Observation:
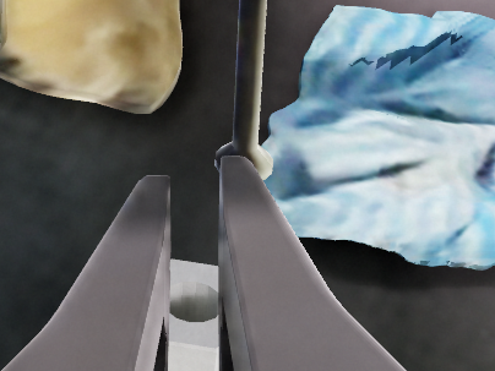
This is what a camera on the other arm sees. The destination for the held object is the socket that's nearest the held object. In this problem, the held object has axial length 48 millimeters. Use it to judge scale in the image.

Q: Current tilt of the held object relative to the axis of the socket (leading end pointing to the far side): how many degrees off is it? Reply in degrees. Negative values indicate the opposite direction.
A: +1
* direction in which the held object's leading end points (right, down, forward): [-0.06, 0.88, 0.48]
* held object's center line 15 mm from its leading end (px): [252, 77]
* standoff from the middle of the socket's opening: 28.2 mm
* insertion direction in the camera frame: [-0.07, 0.88, 0.46]
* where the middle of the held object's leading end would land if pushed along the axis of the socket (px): [227, 315]
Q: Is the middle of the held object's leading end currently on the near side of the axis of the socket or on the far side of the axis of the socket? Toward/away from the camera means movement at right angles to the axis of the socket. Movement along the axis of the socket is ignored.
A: near side
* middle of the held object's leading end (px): [243, 167]
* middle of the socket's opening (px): [192, 301]
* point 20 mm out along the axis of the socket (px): [201, 200]
